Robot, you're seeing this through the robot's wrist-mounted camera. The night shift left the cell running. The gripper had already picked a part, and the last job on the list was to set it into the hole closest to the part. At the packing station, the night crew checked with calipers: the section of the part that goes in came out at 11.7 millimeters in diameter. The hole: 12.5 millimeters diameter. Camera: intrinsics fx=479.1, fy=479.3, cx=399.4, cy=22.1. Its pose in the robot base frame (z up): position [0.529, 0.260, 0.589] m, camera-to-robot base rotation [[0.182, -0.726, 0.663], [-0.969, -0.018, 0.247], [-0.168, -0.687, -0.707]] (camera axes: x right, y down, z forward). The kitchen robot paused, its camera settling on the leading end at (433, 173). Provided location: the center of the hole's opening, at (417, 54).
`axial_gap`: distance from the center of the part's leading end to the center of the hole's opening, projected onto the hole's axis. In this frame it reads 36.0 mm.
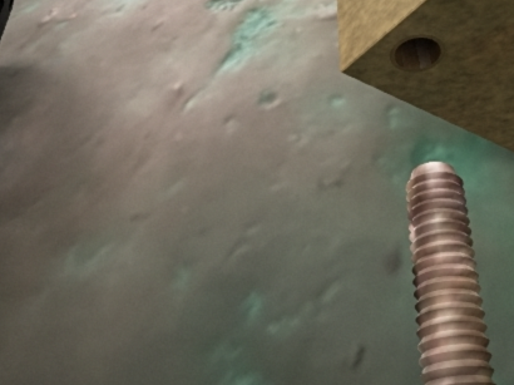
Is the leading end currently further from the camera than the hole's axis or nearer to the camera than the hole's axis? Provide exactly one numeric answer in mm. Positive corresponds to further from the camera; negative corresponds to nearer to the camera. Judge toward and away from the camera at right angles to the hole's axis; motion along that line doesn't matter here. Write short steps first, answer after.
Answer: Leading end at (433, 173), hole at (417, 54)
Gap along the axis ≈ 36.0 mm
Pushed straight in, it lands at (409, 45)
Its miss has a component of 9.6 px nearer to the camera
Scale that way ≈ 2.53 px/mm
Offset = 9.6 / 2.53 = 3.8 mm
Final answer: -3.8
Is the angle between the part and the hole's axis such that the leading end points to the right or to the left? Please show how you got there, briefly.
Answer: Leading end at (433, 173)
30 mm back along its center line: (453, 343)
If it were straight, that would be at (464, 342)
The difference has a component of 11.1 px to the left
At about 6.16 px/mm, that's 11.1 / 6.16 = 1.8 mm
Its back end leans asin(1.8 / 30) = 3° that way, so its leading end points to the right
Final answer: Right
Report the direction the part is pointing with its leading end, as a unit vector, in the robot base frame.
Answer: [0.97, 0.25, -0.01]
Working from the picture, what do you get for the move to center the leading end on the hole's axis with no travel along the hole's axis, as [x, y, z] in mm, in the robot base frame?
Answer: [0.5, -1.6, -3.8]
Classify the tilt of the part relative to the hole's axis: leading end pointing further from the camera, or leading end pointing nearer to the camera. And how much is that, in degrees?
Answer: 1° further
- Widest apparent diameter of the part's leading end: 48 px
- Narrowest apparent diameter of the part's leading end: 23 px
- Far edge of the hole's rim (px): (420, 68)
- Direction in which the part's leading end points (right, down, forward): [-0.06, -0.70, 0.71]
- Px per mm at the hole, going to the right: 3.8
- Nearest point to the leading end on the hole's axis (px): (442, 180)
